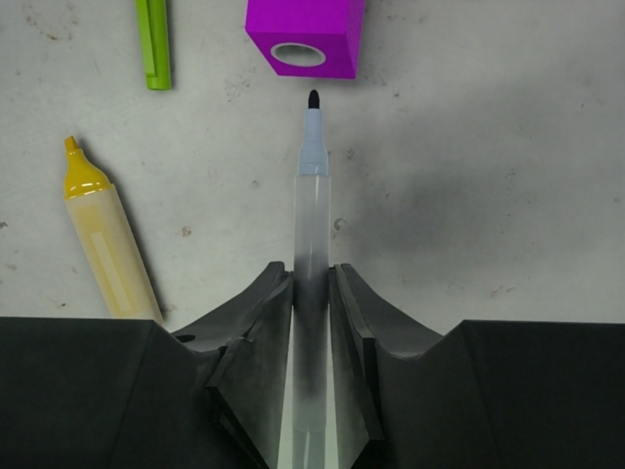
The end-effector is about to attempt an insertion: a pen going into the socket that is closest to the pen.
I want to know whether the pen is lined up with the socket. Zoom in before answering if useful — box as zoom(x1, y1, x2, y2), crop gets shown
zoom(200, 10, 400, 210)
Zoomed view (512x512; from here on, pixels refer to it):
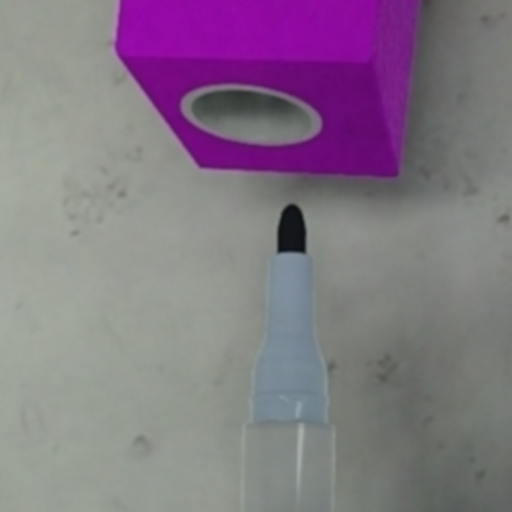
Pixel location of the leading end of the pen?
x=292, y=204
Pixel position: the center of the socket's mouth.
x=251, y=116
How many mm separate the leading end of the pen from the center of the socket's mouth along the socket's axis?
8 mm
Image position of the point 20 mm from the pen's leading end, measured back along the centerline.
x=290, y=347
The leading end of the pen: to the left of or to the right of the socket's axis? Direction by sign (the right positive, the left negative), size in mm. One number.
+7
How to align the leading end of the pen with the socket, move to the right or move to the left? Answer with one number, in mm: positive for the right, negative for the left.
-7
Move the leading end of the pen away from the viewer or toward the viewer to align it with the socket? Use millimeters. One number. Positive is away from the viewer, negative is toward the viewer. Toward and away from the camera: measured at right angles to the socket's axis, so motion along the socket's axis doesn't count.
-8
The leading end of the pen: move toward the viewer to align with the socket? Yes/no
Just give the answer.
Yes
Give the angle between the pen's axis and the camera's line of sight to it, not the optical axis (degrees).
72
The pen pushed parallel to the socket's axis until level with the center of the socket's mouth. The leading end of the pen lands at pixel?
x=298, y=145
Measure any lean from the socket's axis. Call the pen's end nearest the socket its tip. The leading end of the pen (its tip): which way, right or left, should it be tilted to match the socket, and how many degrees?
Right, 6°
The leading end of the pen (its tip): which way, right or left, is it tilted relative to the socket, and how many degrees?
Left, 6°
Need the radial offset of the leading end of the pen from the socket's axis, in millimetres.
10
